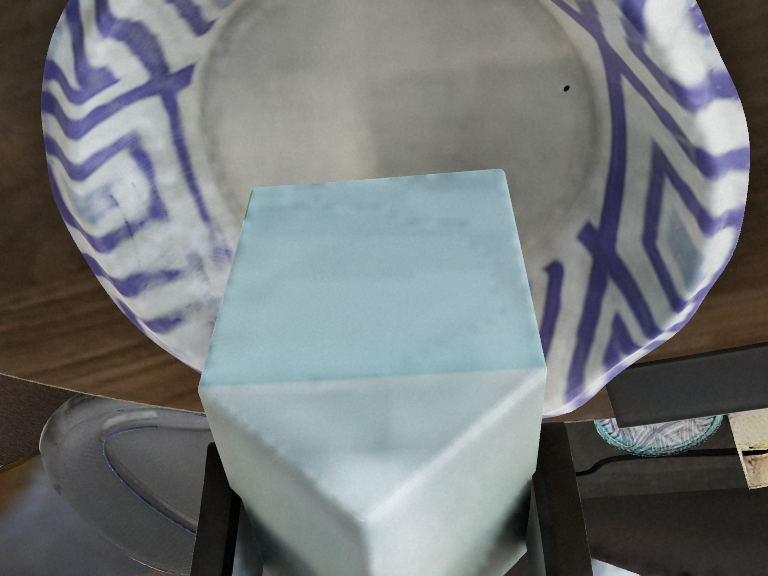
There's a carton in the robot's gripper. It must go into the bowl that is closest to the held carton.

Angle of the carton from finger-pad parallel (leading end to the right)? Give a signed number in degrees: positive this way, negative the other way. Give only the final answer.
0.8
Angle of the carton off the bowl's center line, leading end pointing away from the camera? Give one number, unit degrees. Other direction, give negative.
1.3
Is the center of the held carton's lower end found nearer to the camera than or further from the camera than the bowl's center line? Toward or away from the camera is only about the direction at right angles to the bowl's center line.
Further
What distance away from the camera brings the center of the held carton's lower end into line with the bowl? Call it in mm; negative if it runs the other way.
-5.4
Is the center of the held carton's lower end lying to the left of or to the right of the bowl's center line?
Right
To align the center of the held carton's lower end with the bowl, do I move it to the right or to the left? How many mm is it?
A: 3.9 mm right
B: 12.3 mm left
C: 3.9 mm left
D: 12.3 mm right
C
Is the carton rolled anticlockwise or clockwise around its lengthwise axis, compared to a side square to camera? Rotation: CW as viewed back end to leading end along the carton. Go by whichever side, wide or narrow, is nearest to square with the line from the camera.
Anticlockwise
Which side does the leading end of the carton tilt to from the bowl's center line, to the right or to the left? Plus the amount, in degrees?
6.0 deg left
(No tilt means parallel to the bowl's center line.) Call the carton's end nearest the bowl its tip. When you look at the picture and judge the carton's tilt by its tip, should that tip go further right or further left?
The tip should go further right.
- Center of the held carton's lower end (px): (387, 274)
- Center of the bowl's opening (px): (376, 237)
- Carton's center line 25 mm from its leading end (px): (386, 356)
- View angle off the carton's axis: 39.7 deg
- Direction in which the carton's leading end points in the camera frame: [0.01, -0.65, 0.76]
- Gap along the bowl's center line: 5.1 mm
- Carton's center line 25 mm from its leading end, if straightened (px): (372, 356)
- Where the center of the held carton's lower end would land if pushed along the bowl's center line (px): (390, 259)
